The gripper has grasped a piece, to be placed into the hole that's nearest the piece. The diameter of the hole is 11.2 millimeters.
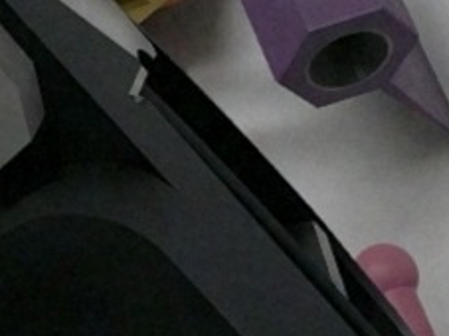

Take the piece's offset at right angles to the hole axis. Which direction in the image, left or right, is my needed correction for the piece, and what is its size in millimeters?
Right, 7 mm
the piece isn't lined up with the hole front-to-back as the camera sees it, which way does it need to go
forward, toward the camera
